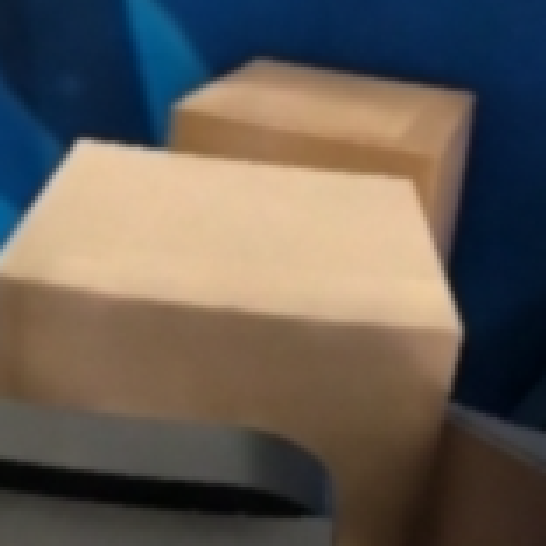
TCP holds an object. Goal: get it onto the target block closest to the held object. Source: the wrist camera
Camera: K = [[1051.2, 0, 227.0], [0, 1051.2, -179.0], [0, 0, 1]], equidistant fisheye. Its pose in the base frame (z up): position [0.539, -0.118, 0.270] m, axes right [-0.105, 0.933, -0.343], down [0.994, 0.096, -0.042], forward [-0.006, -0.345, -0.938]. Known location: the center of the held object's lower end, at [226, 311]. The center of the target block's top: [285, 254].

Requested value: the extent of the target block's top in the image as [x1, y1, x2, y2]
[147, 102, 441, 399]
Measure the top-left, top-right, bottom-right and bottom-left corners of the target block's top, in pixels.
[170, 102], [441, 152], [399, 399], [147, 337]
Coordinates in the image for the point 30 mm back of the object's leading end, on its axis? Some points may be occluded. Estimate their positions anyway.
[214, 392]
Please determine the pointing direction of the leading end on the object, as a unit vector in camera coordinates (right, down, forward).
[0.06, 0.01, 1.00]
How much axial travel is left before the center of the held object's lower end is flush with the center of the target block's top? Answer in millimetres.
40.2 mm
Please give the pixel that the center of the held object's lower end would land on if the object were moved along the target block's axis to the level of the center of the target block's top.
[290, 241]
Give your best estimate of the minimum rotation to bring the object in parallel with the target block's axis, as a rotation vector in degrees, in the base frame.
[17, 0, 0]
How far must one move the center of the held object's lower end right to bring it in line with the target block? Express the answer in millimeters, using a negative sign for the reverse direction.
-1.2
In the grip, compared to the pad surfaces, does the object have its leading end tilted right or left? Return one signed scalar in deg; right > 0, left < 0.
2
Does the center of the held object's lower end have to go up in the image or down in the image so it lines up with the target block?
down
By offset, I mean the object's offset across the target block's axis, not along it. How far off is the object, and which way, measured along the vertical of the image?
3.4 mm toward the top
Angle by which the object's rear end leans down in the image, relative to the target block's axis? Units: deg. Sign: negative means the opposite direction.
2
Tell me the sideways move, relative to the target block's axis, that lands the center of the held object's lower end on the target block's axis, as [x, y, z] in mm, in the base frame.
[3.5, -0.9, 0.0]
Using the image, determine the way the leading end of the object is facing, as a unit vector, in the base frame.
[0.00, -0.29, -0.96]
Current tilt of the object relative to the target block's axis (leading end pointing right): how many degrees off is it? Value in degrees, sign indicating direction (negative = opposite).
-17
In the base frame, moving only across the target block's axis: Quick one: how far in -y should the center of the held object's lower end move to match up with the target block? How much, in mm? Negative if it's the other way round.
0.9
